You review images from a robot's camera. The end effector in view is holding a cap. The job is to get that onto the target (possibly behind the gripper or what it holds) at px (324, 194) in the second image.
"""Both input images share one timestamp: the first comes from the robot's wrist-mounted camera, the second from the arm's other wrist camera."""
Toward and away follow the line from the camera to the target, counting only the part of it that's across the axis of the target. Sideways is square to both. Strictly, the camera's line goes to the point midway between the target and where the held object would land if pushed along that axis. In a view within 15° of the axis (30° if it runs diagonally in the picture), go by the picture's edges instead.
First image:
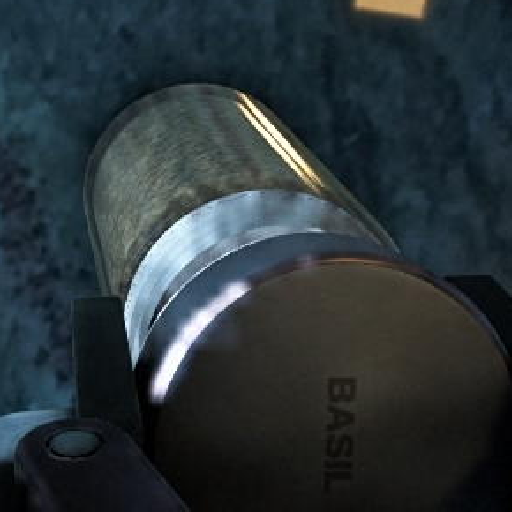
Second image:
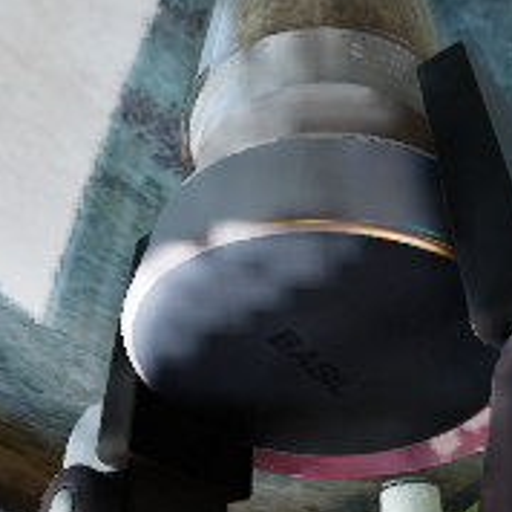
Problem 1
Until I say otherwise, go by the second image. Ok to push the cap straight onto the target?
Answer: Not yet. Tilt the cap's back end 2 deg to the right and 6 deg away from the viewer, pivoting on its leading end. Then push it straight on.
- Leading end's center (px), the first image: (305, 409)
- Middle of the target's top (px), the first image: (280, 357)
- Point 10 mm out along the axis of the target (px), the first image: (296, 390)
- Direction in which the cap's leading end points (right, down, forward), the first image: [-0.09, -0.09, 0.99]
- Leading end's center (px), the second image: (330, 277)
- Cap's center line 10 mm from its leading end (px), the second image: (328, 341)
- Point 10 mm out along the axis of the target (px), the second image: (326, 249)
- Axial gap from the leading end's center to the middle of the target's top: 14.3 mm
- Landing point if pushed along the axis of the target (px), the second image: (327, 195)
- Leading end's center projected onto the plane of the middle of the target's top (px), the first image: (281, 360)
